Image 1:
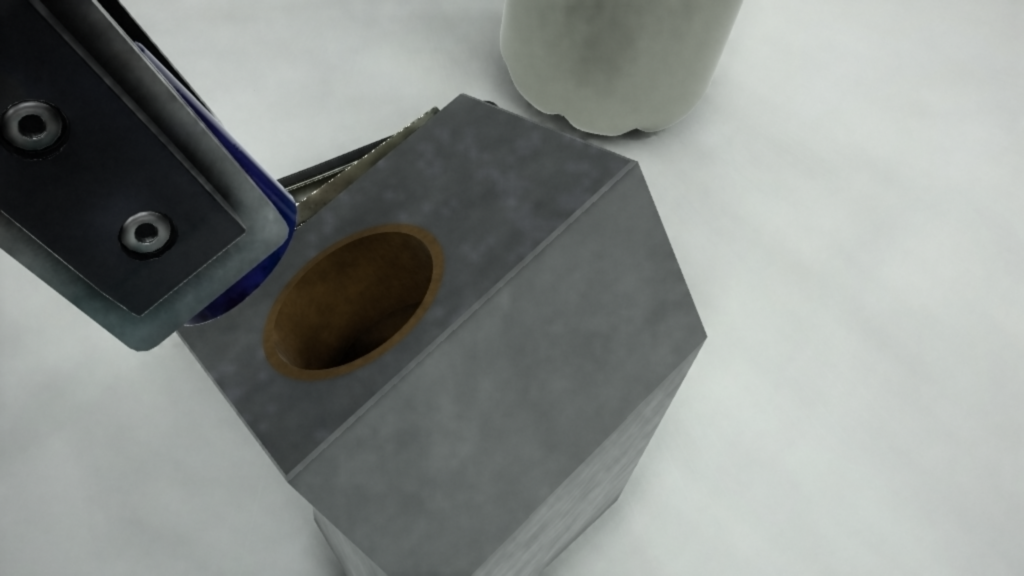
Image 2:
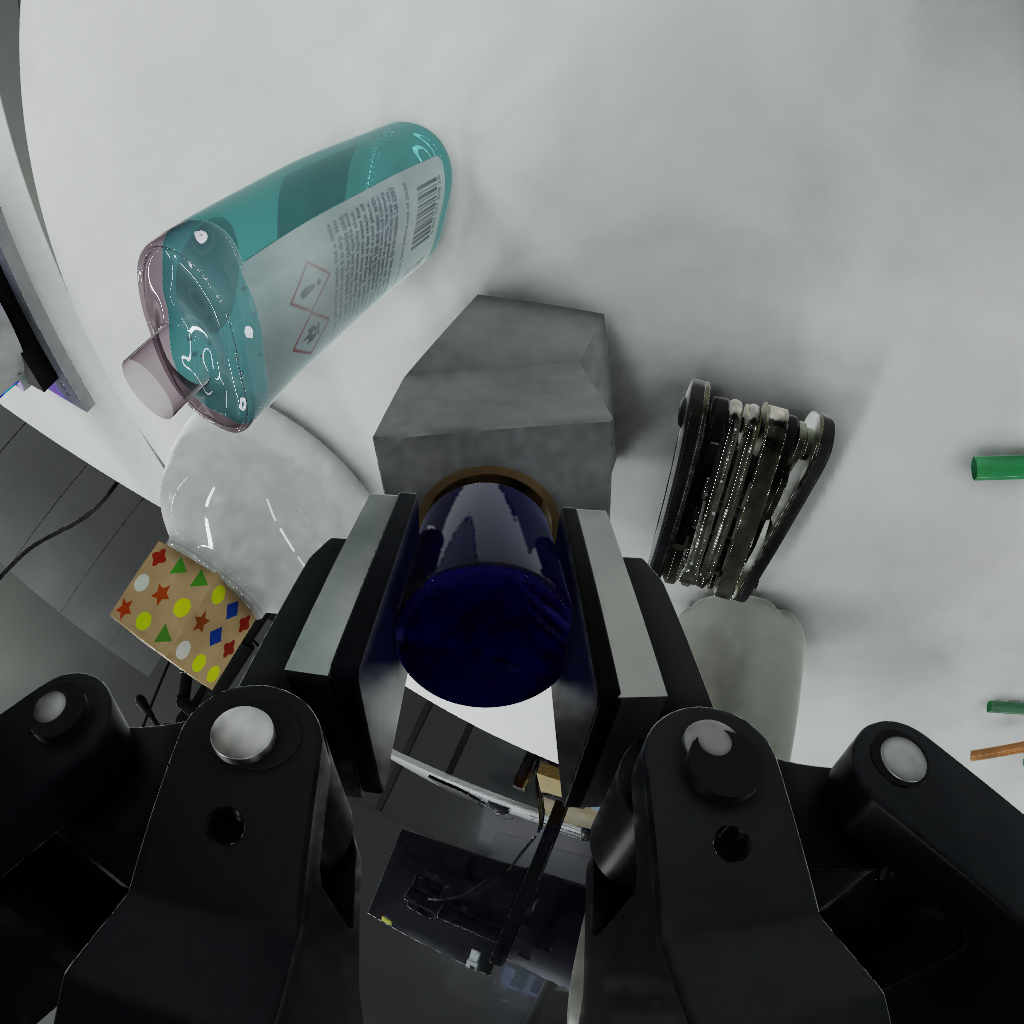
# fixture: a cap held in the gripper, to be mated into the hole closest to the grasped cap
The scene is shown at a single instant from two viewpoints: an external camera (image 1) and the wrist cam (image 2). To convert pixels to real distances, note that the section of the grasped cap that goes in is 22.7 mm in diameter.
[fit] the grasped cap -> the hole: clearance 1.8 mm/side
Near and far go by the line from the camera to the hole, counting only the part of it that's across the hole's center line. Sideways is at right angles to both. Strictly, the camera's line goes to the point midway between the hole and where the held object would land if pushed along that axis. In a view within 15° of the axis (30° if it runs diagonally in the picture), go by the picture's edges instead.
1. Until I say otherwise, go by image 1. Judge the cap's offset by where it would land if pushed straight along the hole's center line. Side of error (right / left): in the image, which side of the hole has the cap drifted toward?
Left

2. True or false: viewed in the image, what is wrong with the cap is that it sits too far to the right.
False

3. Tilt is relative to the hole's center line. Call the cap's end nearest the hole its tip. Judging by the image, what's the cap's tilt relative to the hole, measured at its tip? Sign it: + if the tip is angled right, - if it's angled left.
8°

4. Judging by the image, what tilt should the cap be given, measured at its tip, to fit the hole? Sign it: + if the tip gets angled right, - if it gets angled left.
-8°
